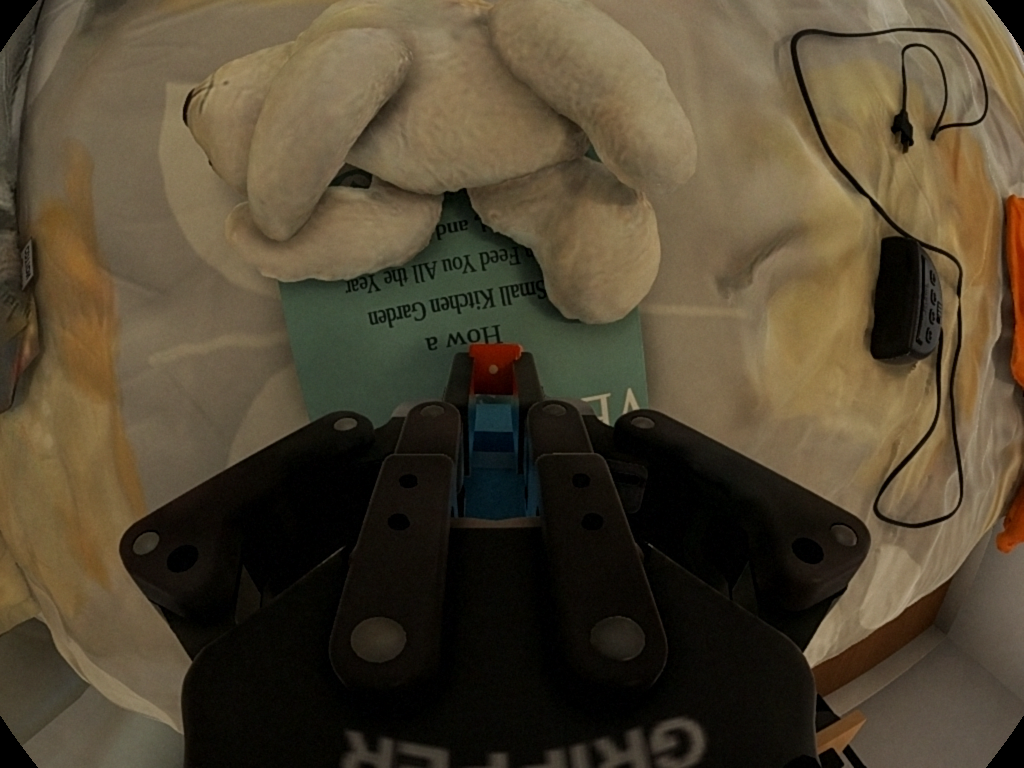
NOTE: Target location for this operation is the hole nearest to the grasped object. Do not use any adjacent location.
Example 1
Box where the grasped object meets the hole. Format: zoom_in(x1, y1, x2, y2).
zoom_in(410, 310, 590, 490)
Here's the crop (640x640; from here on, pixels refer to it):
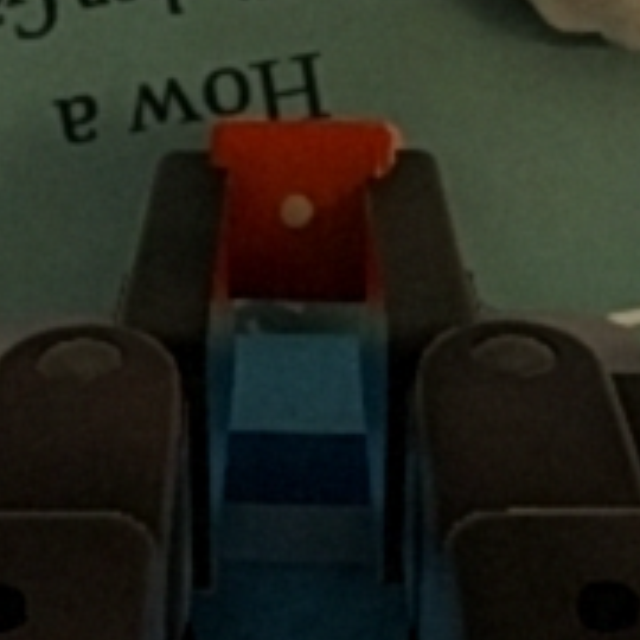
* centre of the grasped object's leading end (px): [307, 297]
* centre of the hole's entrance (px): [308, 466]
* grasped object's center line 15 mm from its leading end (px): [310, 127]
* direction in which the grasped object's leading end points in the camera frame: [-0.02, 1.00, 0.06]
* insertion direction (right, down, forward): [-0.03, 0.98, 0.18]
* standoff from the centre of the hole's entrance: 15.7 mm
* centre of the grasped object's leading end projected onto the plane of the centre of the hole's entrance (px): [304, 465]
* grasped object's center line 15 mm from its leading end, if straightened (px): [311, 128]
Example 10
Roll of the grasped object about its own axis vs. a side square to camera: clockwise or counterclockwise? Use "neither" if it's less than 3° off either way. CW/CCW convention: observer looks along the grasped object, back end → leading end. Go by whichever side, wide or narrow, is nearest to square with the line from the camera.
clockwise
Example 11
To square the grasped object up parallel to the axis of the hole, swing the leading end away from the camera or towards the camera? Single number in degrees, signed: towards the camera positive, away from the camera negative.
-7
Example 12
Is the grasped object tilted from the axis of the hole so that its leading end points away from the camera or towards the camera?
towards
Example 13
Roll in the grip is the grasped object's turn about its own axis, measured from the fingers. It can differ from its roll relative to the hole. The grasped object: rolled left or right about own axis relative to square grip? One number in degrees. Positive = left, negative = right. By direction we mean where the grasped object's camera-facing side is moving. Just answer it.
9
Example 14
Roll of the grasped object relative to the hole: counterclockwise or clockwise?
clockwise
